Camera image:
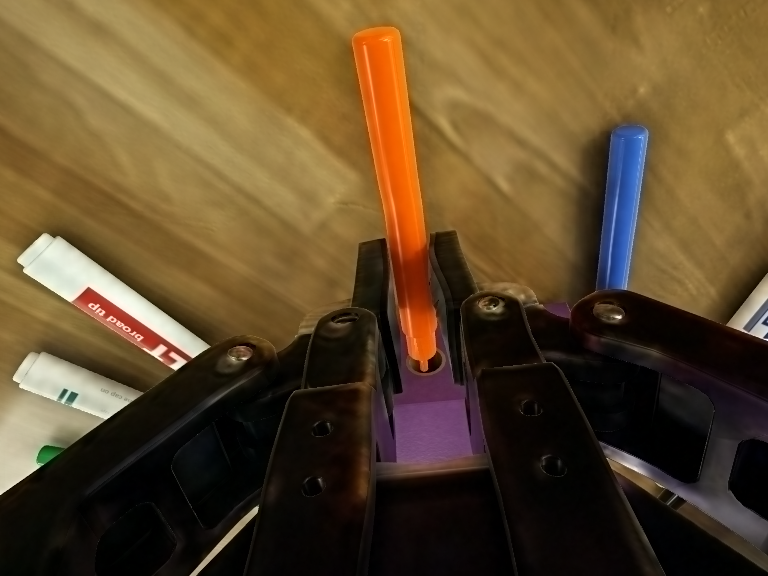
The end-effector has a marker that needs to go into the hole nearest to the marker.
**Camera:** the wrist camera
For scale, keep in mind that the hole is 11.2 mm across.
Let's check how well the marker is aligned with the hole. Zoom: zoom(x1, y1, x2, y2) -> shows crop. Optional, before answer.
zoom(310, 260, 500, 450)
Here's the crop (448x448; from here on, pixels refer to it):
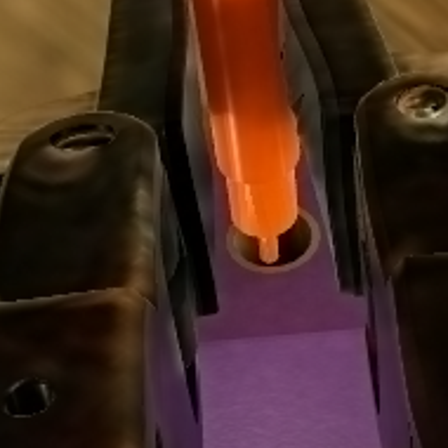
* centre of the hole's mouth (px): (272, 237)
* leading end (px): (270, 260)
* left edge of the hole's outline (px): (234, 242)
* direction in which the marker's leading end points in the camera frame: [0.15, 0.76, 0.63]
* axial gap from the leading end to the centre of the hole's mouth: 5.1 mm
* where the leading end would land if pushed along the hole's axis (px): (274, 284)
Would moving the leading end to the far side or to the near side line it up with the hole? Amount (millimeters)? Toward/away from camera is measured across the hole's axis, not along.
8.8 mm to the far side
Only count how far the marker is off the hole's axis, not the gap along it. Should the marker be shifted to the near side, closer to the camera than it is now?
No
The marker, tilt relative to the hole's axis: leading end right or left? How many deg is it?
0.3 deg left
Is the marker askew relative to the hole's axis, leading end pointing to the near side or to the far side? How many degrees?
1.1 deg to the far side
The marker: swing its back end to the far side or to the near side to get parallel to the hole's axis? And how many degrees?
1.1 deg to the far side
